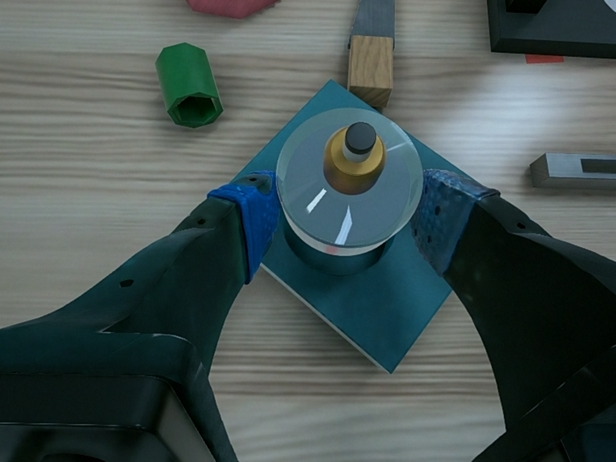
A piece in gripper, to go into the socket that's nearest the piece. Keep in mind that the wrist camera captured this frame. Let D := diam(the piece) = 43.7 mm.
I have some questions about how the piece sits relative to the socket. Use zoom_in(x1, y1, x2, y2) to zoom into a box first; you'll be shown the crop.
zoom_in(250, 50, 540, 340)
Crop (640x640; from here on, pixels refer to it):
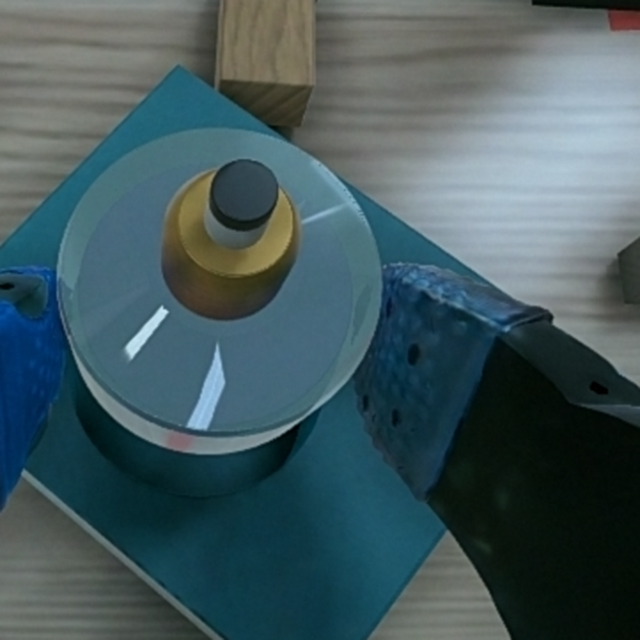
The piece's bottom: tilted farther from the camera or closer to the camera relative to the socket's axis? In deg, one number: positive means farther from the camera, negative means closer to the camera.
6
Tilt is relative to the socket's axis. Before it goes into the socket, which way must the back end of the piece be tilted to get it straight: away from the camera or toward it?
The back end must be tilted 6° away from the camera.
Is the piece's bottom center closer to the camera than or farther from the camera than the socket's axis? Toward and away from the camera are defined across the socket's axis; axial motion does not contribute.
Farther
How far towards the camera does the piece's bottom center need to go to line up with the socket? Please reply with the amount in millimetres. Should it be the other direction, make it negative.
3.8
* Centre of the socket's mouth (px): (196, 368)
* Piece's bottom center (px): (205, 319)
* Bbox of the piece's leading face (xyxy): [70, 193, 342, 454]
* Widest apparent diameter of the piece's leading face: 273 px
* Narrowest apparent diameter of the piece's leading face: 260 px
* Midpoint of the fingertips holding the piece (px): (209, 274)
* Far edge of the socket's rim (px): (225, 255)
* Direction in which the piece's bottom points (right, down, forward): [0.02, 0.18, 0.98]
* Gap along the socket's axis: 13.8 mm
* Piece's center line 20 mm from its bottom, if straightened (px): (219, 265)
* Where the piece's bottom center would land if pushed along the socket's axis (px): (198, 348)
